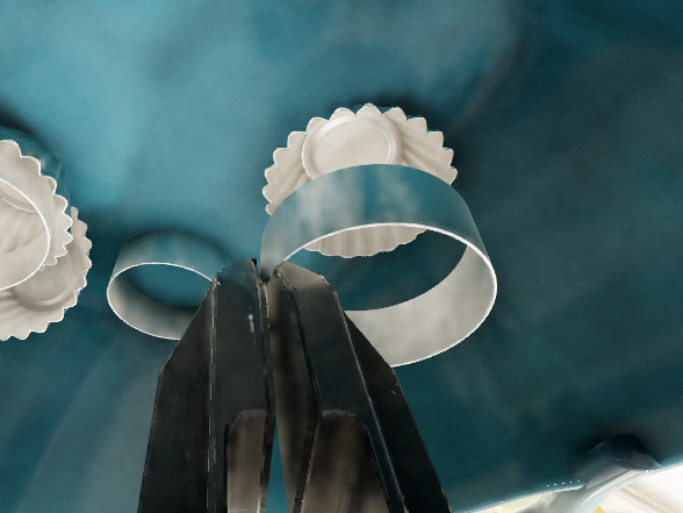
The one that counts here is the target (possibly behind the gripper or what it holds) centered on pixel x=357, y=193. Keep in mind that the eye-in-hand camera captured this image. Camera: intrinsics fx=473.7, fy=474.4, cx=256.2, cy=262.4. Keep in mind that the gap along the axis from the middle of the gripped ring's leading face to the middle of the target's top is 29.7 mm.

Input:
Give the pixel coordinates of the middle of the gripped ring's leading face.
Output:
(363, 249)
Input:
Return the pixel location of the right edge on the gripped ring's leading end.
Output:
(472, 233)
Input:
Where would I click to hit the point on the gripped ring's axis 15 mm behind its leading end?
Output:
(371, 300)
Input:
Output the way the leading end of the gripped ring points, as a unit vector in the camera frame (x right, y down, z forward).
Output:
[0.04, -0.73, 0.69]
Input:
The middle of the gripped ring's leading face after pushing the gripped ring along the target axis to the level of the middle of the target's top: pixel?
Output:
(353, 172)
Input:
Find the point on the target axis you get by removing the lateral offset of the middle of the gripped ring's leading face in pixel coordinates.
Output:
(367, 270)
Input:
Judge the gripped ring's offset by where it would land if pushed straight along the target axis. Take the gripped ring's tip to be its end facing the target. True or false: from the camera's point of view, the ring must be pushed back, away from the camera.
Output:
True
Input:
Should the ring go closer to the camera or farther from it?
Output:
Farther
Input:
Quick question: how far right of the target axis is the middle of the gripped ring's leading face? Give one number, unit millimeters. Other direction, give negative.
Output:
-0.3
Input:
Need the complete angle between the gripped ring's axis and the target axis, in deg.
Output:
1°
